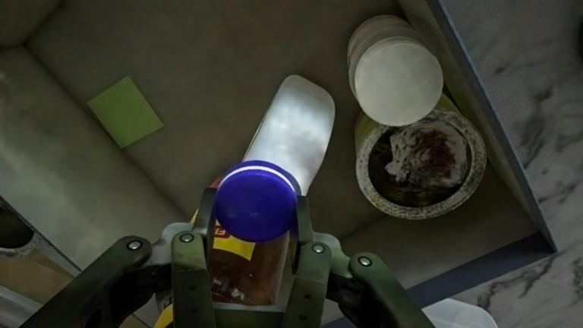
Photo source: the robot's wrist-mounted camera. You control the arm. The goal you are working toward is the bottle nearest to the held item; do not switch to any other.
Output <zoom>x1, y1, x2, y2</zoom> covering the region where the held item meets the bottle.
<zoom>180, 120, 320, 260</zoom>
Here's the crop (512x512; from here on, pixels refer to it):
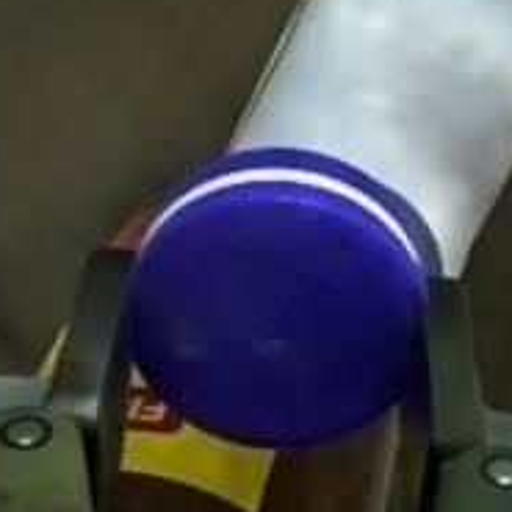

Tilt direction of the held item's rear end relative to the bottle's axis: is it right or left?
Right

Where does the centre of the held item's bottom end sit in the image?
x=283, y=273

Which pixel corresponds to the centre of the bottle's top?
x=330, y=270

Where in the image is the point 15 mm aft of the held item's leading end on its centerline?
x=275, y=333

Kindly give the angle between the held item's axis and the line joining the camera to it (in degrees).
32°

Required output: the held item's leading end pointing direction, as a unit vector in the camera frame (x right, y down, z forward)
[-0.01, -0.46, 0.89]

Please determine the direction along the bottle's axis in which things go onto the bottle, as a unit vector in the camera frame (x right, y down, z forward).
[0.11, -0.45, 0.89]

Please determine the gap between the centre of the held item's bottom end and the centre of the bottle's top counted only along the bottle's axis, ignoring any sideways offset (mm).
4.3 mm

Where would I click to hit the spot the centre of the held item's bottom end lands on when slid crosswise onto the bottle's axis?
x=325, y=286

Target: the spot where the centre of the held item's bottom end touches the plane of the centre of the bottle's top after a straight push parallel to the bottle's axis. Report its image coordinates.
x=289, y=257
